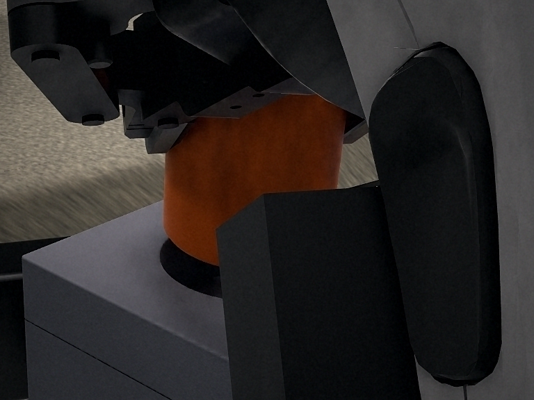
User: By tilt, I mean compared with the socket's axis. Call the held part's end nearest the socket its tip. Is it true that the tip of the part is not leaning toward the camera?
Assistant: Yes
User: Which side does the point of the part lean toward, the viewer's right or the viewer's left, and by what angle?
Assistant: The viewer's left, 2°
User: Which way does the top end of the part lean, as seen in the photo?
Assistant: Right
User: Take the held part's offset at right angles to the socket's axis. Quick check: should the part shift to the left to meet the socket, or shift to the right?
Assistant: It should shift to the right.
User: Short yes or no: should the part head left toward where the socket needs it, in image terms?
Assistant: No
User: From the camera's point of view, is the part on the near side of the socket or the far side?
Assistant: The far side.
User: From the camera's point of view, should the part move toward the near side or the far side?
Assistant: Toward the near side.
